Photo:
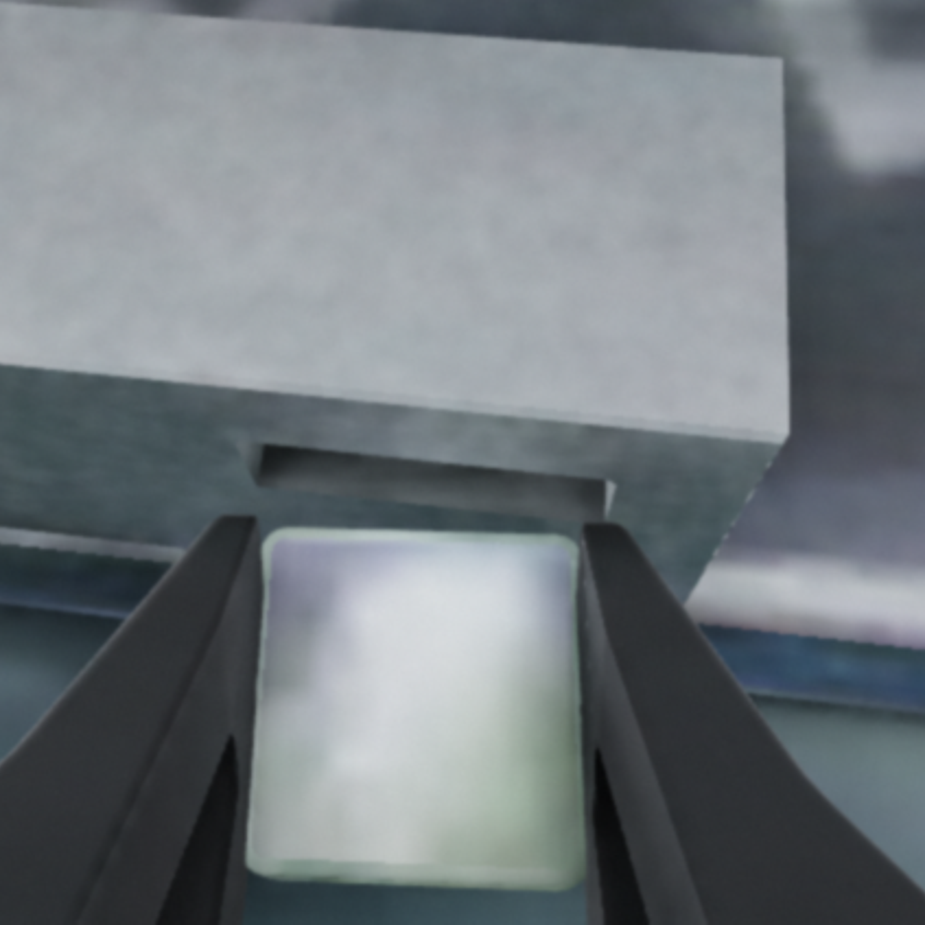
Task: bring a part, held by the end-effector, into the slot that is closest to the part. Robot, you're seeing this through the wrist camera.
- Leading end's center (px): (422, 542)
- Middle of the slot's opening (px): (425, 484)
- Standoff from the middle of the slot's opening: 3.5 mm
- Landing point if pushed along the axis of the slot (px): (427, 498)
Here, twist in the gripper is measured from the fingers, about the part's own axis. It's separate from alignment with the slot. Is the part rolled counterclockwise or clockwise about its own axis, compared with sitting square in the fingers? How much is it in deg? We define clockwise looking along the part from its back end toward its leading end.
0°
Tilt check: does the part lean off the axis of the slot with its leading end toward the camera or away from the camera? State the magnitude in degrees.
Away, 1°
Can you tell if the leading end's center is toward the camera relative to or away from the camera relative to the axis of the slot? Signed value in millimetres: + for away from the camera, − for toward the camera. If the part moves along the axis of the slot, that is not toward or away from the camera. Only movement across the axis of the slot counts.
4.2
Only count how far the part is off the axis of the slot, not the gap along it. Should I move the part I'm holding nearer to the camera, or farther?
I should move it nearer.
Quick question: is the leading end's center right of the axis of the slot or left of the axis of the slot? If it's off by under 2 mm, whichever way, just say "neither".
neither
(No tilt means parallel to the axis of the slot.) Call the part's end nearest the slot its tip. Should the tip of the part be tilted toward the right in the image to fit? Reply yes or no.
yes
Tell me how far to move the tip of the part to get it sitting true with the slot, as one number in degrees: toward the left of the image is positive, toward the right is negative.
-5°
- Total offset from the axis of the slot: 4.2 mm
